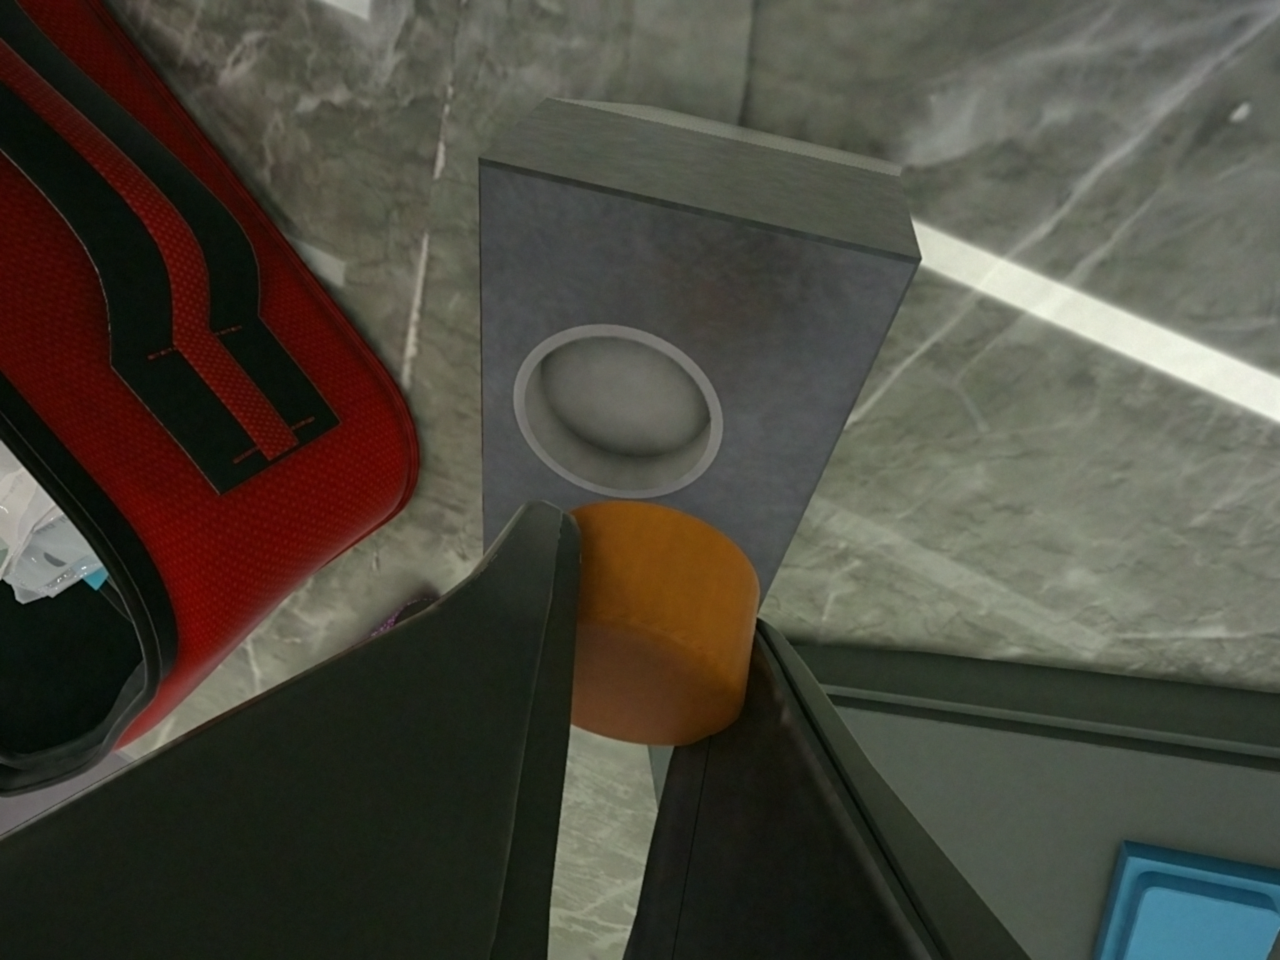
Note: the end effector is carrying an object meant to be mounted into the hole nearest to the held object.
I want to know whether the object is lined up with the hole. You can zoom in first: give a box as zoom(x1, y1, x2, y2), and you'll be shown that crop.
zoom(360, 220, 930, 790)
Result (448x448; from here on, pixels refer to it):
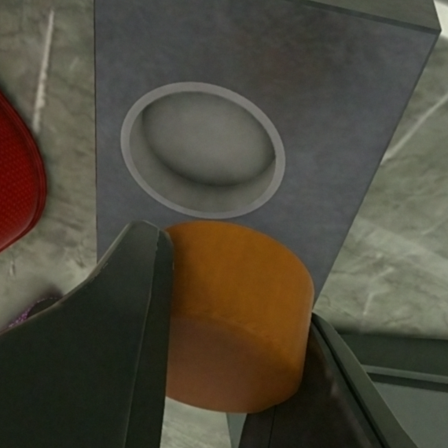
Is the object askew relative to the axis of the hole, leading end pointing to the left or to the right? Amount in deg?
1.6 degrees right
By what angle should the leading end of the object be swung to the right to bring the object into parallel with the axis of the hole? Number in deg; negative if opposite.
-1.6
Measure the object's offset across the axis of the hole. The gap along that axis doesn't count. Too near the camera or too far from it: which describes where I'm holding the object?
Too near the camera.
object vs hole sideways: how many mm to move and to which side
10.6 mm, left
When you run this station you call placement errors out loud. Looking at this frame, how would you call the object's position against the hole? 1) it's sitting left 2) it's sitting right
2
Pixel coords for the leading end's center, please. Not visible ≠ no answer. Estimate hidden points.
(225, 283)
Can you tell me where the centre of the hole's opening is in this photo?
(201, 157)
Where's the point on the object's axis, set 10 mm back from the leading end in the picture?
(210, 336)
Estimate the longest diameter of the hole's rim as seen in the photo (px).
150
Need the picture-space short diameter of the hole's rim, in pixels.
117
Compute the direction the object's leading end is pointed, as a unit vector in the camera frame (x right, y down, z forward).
[0.22, -0.68, 0.69]
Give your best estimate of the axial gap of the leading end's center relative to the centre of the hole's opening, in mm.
32.5
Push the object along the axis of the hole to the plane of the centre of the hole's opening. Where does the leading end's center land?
(253, 161)
